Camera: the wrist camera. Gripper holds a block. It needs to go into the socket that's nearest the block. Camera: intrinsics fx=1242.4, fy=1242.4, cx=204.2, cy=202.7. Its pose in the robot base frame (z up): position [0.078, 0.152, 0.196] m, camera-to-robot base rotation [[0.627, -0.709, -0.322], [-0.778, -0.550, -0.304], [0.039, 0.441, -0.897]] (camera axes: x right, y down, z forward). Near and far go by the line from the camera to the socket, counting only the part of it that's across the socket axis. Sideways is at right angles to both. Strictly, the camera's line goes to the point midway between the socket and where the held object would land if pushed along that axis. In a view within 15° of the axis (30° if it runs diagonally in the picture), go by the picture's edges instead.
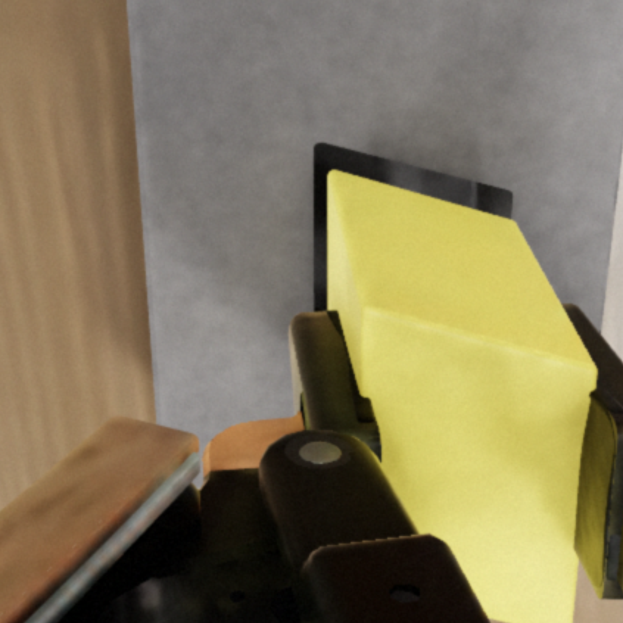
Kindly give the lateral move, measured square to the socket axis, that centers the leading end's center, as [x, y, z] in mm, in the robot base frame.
[-0.1, -0.5, 0.0]

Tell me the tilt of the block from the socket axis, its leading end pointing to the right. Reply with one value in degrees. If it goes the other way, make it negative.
1

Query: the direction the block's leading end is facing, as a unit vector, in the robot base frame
[-0.01, -0.05, -1.00]

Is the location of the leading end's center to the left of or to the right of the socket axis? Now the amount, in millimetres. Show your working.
Leading end at [418, 315], socket at [410, 290]
Gap along the axis ≈ 8.1 mm
Pushed straight in, it lands at [408, 288]
Its miss has a component of 1.2 px to the left
Scale that way ≈ 6.62 px/mm
Offset = 1.2 / 6.62 = 0.2 mm
So: 0.2 mm left

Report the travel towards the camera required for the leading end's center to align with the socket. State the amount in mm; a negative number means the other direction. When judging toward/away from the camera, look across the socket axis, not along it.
-0.4

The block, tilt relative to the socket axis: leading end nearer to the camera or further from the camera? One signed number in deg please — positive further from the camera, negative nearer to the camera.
3

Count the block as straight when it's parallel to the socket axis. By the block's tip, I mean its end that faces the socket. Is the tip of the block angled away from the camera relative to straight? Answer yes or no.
yes

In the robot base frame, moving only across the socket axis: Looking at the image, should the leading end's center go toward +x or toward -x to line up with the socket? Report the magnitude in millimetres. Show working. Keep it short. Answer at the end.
Move to the right ≈ 0.2 mm, along [0.87, -0.50, 0.00]
Move further from the camera ≈ 0.4 mm, along [-0.50, -0.87, 0.00]
x: 0.2 × 0.87 + 0.4 × -0.5 = 0.0 mm
So: 0.0 mm

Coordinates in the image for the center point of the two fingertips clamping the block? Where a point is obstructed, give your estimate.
[433, 373]

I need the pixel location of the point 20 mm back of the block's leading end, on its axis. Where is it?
[442, 389]

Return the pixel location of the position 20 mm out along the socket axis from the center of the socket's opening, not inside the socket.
[437, 363]

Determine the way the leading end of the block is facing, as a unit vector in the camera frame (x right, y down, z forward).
[0.00, -0.40, 0.91]

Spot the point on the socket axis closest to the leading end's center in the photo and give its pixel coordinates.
[420, 317]

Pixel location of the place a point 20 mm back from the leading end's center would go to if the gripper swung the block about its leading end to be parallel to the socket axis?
[447, 395]
